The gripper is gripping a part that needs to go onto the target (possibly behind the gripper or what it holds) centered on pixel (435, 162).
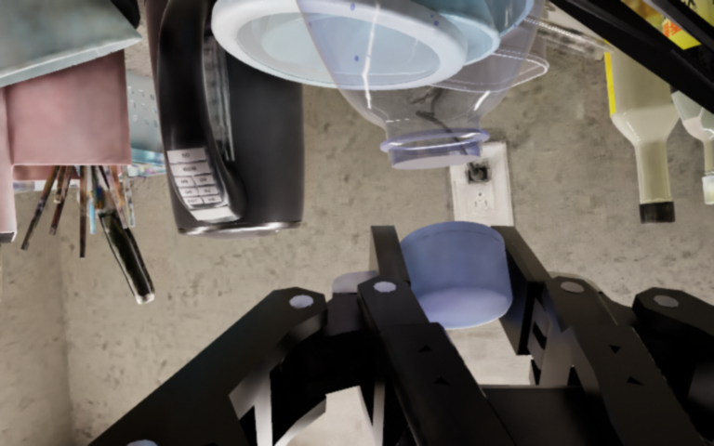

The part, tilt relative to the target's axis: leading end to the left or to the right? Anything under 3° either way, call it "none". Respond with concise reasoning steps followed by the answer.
Leading end at [449, 249]
10 mm back along its center line: [453, 281]
If it were straight, that would be at [452, 284]
The difference has a component of 1.0 px to the right
At about 3.65 px/mm, that's 1.0 / 3.65 = 0.3 mm
Its tail end leans asin(0.3 / 10) = 2° that way, so its leading end points to the left
Final answer: none

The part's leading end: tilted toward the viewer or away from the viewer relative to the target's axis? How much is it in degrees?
30° away

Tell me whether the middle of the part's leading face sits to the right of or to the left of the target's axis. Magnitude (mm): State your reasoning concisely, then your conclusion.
Leading end at [449, 249], target at [435, 162]
Gap along the axis ≈ 24.7 mm
Pushed straight on, it lands at [441, 162]
Its miss has a component of 6.2 px to the right
Scale that way ≈ 3.57 px/mm
Offset = 6.2 / 3.57 = 1.7 mm
Final answer: 1.7 mm right

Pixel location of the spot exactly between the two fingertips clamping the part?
[438, 254]

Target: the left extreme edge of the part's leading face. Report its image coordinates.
[395, 254]

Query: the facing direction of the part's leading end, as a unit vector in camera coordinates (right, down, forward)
[-0.02, -0.85, 0.53]

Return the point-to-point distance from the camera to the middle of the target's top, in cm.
16.2 cm
